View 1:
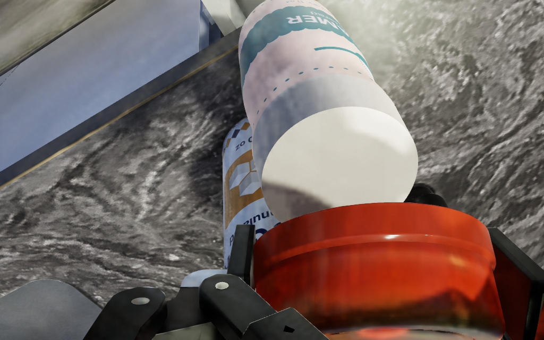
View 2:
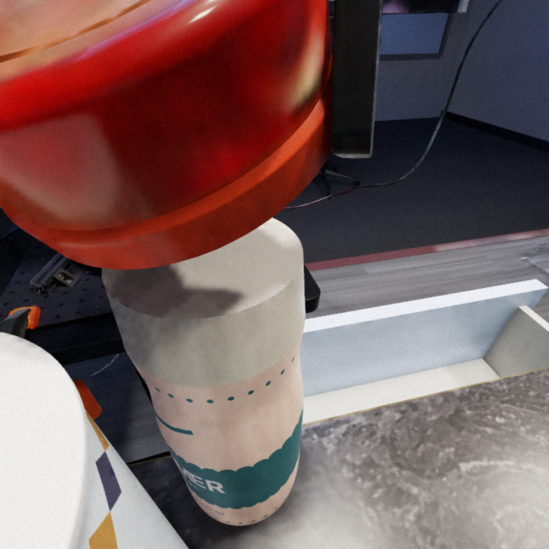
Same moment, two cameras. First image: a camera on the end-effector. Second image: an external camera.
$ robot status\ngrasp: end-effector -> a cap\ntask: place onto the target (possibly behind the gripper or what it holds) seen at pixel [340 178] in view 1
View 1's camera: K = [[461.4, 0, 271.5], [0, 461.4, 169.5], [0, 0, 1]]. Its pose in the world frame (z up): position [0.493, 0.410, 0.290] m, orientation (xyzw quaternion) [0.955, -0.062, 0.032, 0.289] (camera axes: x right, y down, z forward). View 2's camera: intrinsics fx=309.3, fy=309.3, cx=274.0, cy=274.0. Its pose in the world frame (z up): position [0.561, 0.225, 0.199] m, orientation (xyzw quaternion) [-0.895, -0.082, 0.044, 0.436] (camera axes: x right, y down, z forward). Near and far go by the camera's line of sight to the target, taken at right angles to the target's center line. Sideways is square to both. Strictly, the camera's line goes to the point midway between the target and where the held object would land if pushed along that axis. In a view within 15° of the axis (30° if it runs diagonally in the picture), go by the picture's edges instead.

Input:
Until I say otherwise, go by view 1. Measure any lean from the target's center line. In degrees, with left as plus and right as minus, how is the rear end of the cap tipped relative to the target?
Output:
+14°
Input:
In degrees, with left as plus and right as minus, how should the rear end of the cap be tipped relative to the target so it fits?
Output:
-14°
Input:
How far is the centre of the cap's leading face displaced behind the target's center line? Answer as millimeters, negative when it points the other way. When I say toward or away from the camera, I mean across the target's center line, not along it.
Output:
4.7
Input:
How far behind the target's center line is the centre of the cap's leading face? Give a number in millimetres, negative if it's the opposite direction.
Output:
4.7
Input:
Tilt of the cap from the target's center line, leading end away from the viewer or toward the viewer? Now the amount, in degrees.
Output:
22° toward
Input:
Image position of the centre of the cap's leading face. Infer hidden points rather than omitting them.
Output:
(366, 252)
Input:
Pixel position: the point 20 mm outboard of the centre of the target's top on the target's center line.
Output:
(352, 210)
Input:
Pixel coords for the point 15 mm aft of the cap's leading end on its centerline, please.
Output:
(371, 297)
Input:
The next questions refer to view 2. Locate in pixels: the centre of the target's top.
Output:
(206, 249)
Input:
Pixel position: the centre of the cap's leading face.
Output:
(178, 131)
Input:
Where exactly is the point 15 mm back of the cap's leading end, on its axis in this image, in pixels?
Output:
(142, 65)
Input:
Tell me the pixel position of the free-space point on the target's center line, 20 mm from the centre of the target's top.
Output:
(196, 190)
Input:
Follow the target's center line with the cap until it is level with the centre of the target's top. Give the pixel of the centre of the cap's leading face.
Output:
(202, 257)
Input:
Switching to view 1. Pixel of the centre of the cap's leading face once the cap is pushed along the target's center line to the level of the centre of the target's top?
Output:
(341, 188)
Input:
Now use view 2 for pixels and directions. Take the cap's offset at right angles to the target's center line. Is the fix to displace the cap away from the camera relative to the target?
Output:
Yes
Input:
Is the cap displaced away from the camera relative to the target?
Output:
No
